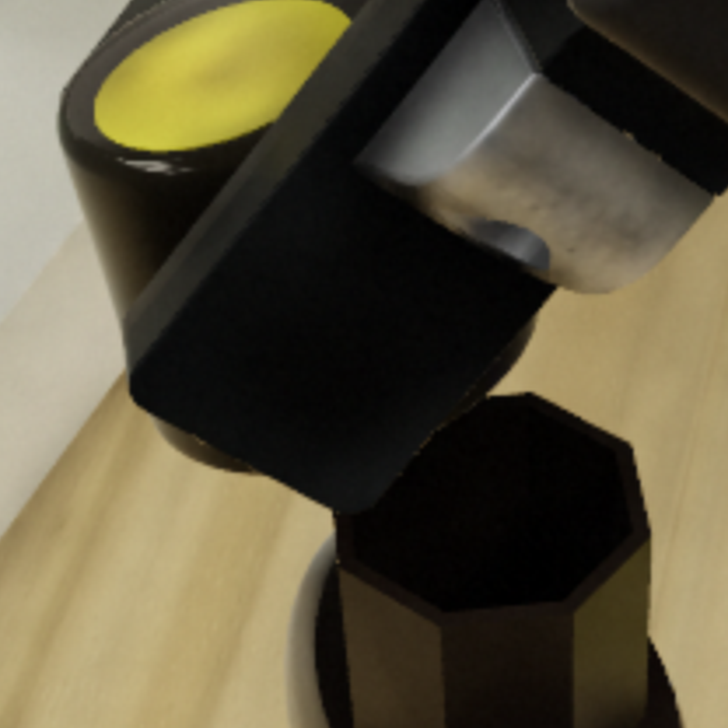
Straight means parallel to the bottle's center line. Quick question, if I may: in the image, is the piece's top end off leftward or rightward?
It is off 13° leftward.
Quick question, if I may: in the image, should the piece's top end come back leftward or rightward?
It should come back 13° rightward.
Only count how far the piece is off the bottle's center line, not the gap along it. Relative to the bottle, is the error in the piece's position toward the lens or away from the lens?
Away from the lens
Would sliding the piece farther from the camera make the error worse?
Yes
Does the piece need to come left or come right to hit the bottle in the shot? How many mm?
Right, 10.7 mm
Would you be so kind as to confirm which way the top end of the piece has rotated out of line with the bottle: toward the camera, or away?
Away
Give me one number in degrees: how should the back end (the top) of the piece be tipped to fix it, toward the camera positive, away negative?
+8°
